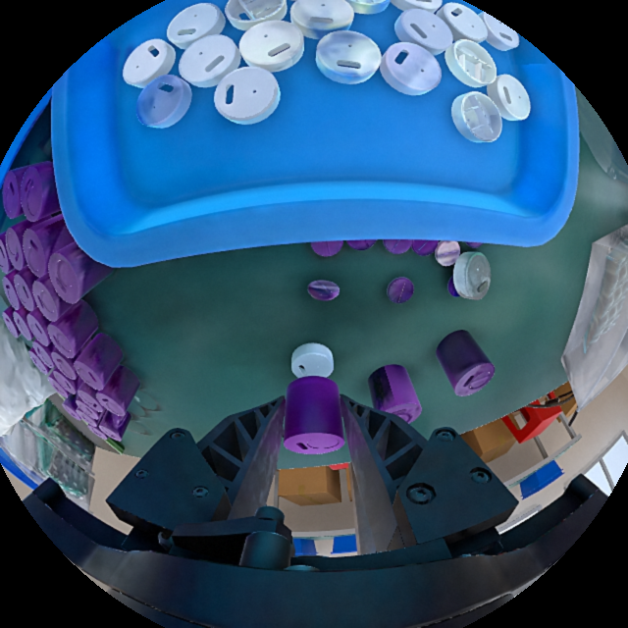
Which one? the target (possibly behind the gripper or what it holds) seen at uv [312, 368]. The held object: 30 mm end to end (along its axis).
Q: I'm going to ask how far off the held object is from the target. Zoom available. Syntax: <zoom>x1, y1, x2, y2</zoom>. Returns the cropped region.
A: <zoom>230, 320, 370, 460</zoom>
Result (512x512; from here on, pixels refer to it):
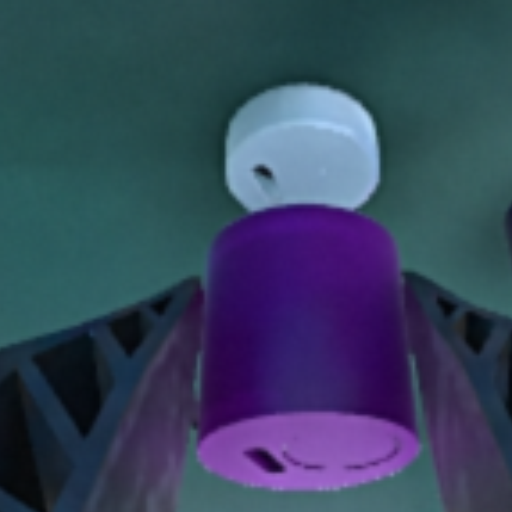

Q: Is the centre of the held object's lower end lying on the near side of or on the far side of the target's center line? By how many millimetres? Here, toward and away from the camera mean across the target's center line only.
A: 5 mm to the far side

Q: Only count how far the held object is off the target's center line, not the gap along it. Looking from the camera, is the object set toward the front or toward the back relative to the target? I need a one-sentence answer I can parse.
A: It is set toward the back.

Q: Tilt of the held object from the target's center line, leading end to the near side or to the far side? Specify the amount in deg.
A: 3.9 deg to the near side

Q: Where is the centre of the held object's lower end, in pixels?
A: (302, 260)

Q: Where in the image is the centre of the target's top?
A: (303, 176)

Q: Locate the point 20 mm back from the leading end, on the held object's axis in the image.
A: (306, 385)

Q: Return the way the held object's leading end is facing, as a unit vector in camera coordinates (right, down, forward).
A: [-0.03, -0.61, 0.79]

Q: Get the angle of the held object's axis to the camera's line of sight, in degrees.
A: 56.0

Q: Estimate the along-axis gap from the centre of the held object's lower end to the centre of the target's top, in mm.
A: 12

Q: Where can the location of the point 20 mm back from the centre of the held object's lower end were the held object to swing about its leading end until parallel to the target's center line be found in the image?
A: (306, 380)

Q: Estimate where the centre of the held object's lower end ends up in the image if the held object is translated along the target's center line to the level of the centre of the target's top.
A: (301, 199)
